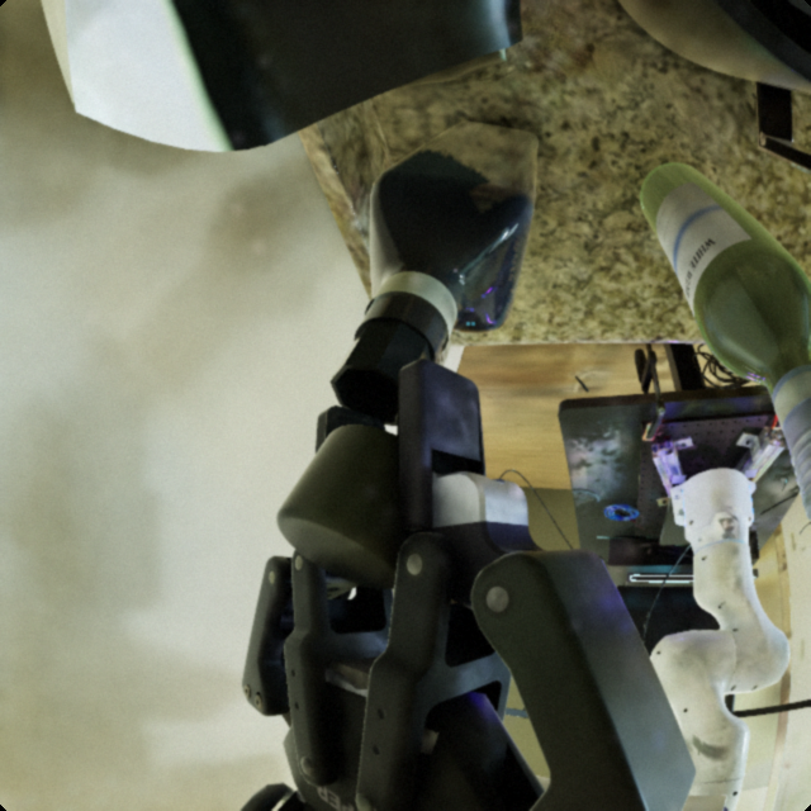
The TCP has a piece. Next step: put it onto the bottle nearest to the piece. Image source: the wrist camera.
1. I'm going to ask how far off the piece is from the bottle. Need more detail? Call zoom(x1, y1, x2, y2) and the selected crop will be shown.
zoom(260, 280, 610, 630)
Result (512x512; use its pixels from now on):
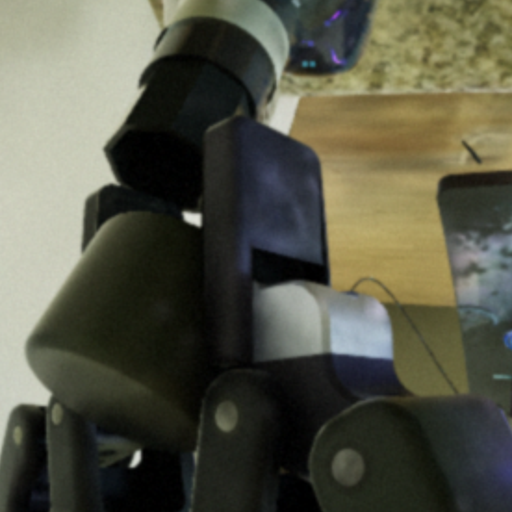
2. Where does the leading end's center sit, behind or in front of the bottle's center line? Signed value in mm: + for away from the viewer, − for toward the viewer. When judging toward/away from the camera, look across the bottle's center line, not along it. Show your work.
Leading end at (179, 278), bottle at (162, 171)
Gap along the axis ≈ 23.9 mm
Pushed straight on, it lands at (220, 178)
Its miss has a component of 17.7 px toward the viewer
Scale that way ≈ 3.09 px/mm
Offset = 17.7 / 3.09 = 5.7 mm
Answer: -5.7
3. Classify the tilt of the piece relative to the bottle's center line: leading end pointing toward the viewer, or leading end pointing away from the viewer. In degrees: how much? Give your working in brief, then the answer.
If it were straight, the piece would be seen about 62° from end-on
It's seen about 58° from end-on
Its tail end leans 62 - 58 = 4° toward the viewer, so its leading end points away from the viewer
Answer: 4 degrees away
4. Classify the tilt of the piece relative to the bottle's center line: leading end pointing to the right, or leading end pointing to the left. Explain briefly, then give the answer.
Leading end at (179, 278)
20 mm back along its center line: (128, 374)
If it were straight, that would be at (137, 381)
The difference has a component of 11.0 px to the left
At about 6.45 px/mm, that's 11.0 / 6.45 = 1.7 mm
Its tail end leans asin(1.7 / 20) = 5° that way, so its leading end points to the right
Answer: Right
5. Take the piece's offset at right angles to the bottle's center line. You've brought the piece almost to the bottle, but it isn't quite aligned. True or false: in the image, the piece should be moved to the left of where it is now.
True
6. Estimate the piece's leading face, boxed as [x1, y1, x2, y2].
[97, 210, 268, 334]
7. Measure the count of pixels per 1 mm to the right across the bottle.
4.9
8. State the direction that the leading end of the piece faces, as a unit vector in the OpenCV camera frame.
[0.36, -0.65, 0.67]
